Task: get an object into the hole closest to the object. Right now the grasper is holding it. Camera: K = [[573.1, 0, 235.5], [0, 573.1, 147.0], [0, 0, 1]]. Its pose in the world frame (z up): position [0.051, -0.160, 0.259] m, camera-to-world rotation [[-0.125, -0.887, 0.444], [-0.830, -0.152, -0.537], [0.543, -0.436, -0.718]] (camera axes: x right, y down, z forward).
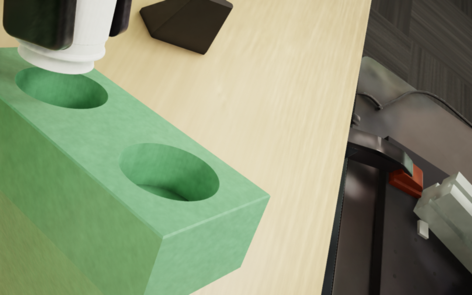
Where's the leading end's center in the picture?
(56, 57)
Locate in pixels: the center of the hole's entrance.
(62, 86)
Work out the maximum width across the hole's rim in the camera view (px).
95
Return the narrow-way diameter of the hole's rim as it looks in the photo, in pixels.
37
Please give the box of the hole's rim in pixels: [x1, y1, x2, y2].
[14, 66, 107, 108]
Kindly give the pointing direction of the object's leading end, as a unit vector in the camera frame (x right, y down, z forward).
[-0.32, 0.85, 0.42]
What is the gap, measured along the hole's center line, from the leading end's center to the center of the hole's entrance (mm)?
14
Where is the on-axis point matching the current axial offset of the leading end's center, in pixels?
(70, 51)
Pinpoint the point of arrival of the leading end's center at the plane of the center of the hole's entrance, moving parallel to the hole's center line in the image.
(48, 94)
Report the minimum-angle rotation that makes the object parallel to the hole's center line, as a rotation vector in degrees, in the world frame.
[0, 0, 0]
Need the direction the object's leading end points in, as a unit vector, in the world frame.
[-0.52, -0.09, -0.85]
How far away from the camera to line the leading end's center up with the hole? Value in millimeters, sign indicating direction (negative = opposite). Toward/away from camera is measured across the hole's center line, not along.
9
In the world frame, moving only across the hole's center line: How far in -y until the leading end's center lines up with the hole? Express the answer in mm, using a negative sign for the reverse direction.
6
